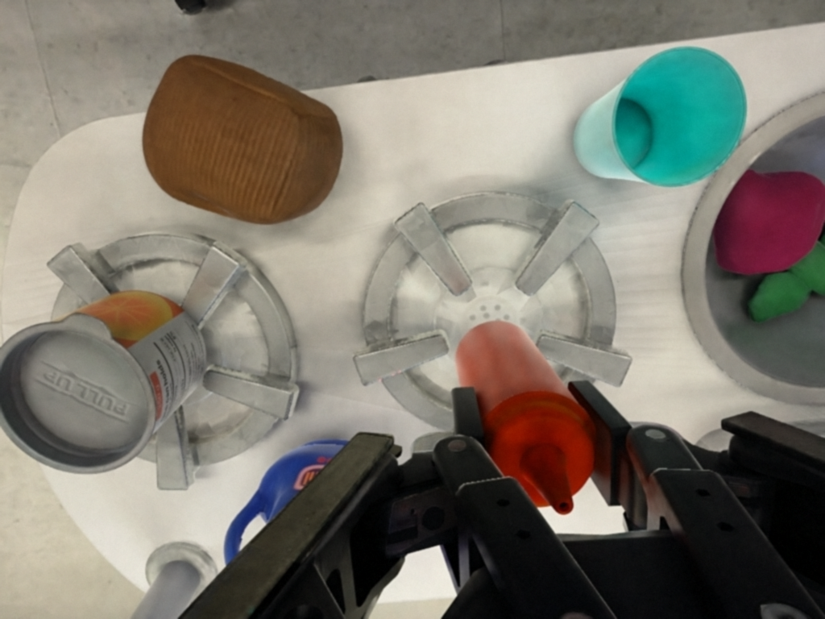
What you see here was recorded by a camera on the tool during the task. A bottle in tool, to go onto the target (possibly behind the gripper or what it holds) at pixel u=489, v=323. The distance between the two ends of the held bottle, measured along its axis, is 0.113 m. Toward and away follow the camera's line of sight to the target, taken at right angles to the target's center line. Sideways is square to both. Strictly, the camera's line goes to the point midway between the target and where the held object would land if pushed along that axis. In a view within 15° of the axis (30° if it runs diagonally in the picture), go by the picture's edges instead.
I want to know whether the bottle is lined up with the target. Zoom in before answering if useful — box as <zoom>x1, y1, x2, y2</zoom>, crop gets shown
<zoom>290, 230, 660, 600</zoom>
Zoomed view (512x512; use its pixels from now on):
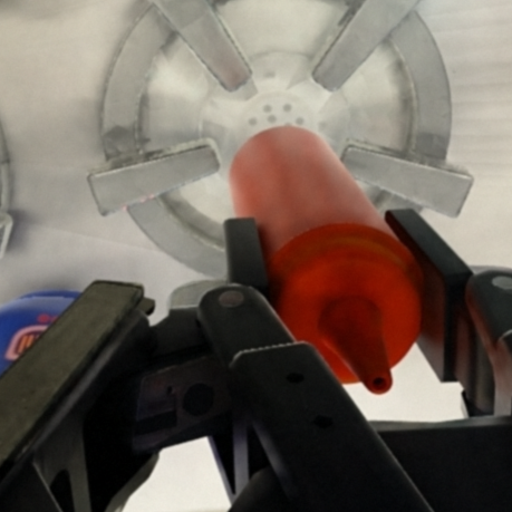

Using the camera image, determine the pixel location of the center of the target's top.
(276, 129)

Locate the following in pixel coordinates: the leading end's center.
(283, 178)

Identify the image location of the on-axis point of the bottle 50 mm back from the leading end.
(310, 238)

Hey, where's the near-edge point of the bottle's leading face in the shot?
(261, 129)

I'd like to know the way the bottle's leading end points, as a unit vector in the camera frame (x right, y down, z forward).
[0.02, -0.21, 0.98]

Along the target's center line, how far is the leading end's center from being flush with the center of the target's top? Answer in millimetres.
35.8 mm

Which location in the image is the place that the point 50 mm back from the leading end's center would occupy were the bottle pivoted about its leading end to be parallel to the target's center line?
(310, 242)

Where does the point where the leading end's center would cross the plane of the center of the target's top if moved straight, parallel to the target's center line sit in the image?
(270, 147)

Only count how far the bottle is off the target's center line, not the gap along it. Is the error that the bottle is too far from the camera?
Yes

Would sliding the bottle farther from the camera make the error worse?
Yes

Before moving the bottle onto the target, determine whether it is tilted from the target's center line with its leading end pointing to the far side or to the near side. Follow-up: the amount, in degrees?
Far side, 1 degree

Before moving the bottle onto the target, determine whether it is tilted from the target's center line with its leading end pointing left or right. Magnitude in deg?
0 degrees

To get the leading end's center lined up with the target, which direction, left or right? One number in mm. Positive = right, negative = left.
4.5

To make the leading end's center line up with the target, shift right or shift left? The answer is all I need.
Right

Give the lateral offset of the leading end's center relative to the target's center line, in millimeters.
6.9 mm
